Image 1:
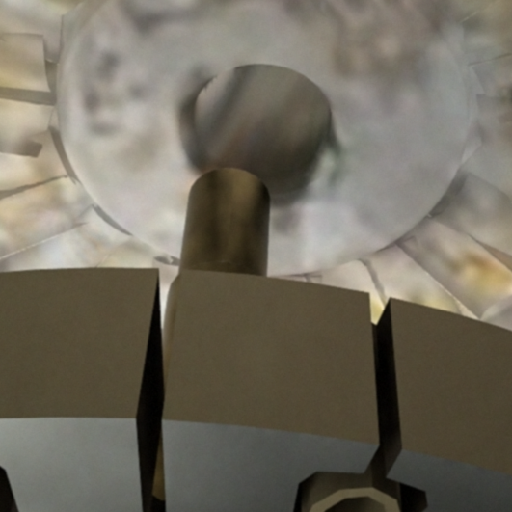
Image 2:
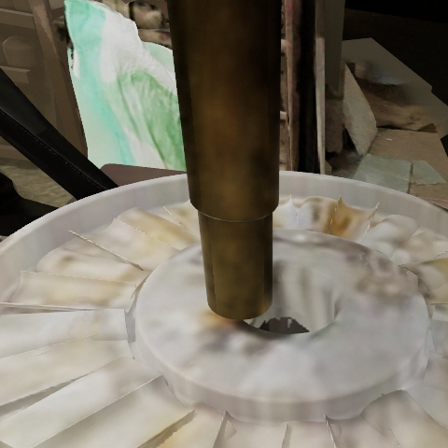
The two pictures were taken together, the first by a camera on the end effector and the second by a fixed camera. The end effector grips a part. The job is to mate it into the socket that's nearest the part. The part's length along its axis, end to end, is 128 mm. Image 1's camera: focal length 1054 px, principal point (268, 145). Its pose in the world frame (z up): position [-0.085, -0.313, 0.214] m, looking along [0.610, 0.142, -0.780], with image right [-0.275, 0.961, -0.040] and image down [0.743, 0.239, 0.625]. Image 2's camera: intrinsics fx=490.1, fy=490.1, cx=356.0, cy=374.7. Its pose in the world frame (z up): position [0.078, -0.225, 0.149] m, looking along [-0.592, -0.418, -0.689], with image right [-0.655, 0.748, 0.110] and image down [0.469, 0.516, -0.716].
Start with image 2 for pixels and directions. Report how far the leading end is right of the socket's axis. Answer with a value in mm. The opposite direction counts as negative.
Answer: -10.3
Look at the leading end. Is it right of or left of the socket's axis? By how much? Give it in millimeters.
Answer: Left, 10.3 mm
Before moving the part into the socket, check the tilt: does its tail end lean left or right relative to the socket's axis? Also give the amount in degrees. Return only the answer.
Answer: Right, 1°
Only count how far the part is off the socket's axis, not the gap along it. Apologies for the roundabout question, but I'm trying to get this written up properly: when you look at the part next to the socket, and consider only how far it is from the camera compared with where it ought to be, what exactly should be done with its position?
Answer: Move it farther from the camera
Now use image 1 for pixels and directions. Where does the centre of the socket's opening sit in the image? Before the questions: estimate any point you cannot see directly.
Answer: (261, 132)
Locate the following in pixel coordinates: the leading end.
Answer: (229, 198)
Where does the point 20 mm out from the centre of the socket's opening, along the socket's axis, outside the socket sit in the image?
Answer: (255, 219)
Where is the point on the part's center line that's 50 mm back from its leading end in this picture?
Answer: (205, 466)
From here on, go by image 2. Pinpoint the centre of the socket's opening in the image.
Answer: (288, 296)
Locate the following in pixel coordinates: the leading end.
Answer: (240, 301)
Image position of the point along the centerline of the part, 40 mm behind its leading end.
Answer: (229, 85)
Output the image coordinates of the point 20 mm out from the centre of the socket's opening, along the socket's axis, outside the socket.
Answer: (289, 212)
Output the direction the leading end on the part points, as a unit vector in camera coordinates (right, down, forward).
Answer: [-0.12, 0.72, 0.69]
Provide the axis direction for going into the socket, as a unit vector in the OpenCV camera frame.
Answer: [-0.11, 0.72, 0.69]
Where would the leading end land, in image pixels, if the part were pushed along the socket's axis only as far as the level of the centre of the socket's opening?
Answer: (241, 313)
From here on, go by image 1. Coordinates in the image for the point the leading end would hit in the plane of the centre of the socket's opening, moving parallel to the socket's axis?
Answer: (231, 185)
